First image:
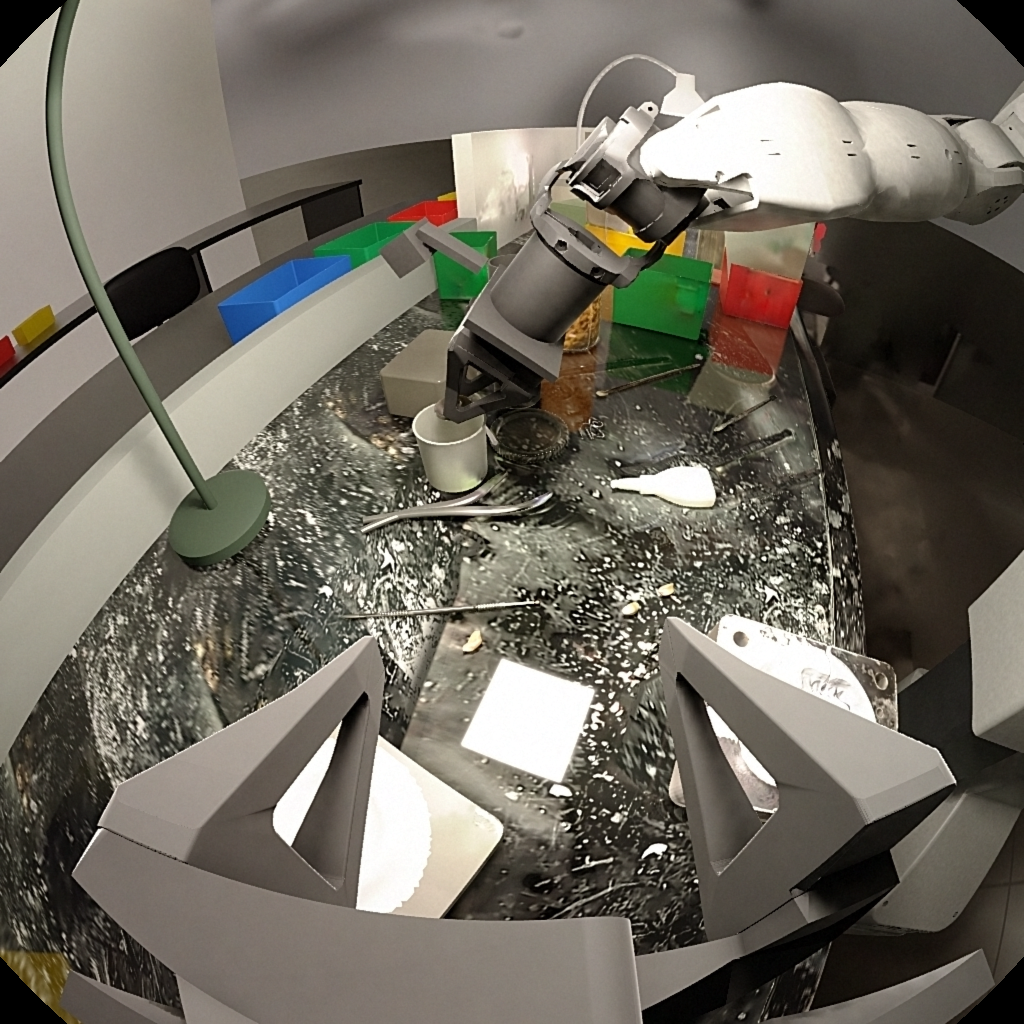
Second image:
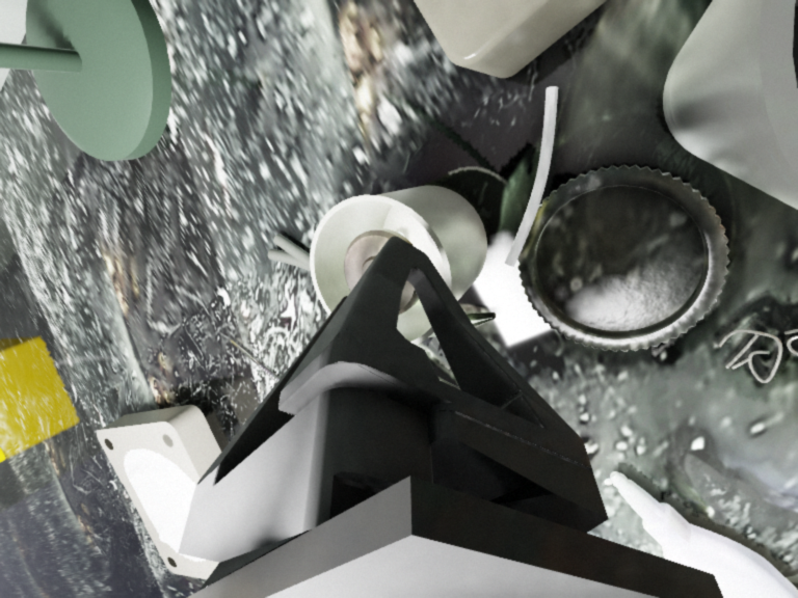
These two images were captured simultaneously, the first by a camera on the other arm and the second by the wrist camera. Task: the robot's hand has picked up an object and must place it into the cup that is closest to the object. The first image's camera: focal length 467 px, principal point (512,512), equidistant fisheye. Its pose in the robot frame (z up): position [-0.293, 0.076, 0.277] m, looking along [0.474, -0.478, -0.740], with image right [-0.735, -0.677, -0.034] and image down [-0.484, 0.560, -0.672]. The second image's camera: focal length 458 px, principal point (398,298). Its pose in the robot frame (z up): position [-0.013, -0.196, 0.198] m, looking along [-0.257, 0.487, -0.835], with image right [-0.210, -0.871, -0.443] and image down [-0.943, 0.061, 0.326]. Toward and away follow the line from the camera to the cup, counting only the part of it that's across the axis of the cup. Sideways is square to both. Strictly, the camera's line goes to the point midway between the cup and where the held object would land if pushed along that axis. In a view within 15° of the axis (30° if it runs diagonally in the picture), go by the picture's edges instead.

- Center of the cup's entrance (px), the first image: (449,421)
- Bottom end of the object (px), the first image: (453,410)
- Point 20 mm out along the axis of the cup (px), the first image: (446,400)
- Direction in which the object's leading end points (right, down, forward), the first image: [0.07, 0.67, 0.74]
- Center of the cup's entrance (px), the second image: (375,276)
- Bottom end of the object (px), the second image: (386,271)
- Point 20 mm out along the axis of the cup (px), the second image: (346,293)
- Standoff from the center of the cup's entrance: 5.1 mm
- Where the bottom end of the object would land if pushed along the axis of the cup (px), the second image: (393,267)
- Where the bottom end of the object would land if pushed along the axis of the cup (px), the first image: (454,415)
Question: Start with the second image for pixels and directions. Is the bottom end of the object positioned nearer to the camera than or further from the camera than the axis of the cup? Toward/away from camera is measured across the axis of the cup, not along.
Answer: Nearer
